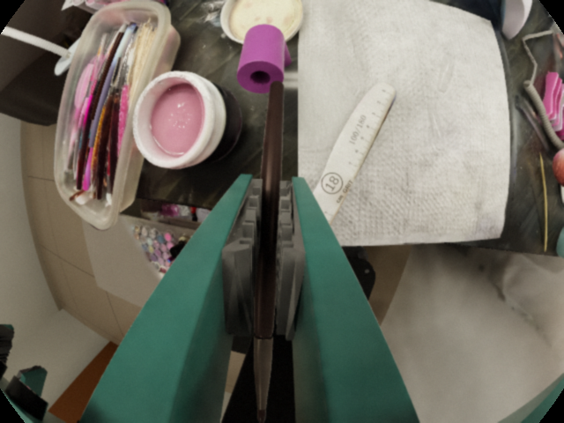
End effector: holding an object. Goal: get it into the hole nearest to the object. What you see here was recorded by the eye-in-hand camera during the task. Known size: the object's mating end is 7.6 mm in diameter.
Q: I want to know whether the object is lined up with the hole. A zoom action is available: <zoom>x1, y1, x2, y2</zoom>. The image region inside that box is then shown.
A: <zoom>230, 30, 330, 130</zoom>
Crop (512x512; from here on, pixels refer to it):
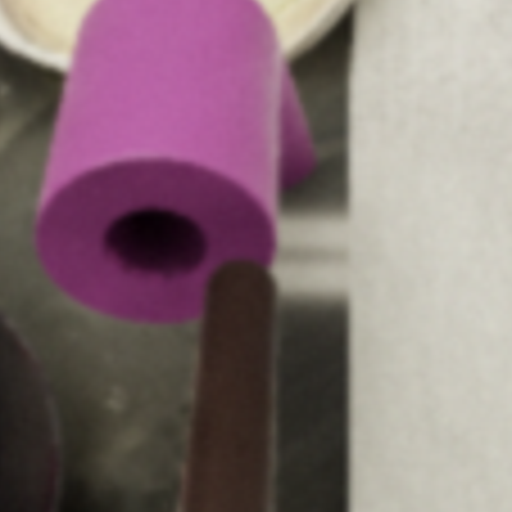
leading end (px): (243, 273)
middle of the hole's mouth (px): (154, 245)
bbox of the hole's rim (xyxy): [102, 208, 207, 281]
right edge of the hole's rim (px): (207, 248)
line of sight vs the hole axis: 43 deg
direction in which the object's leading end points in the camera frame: [0.05, -0.99, 0.15]
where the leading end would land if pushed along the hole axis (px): (244, 226)

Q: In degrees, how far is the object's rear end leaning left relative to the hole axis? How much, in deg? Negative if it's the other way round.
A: +1

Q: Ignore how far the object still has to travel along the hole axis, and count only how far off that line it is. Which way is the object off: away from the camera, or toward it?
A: toward
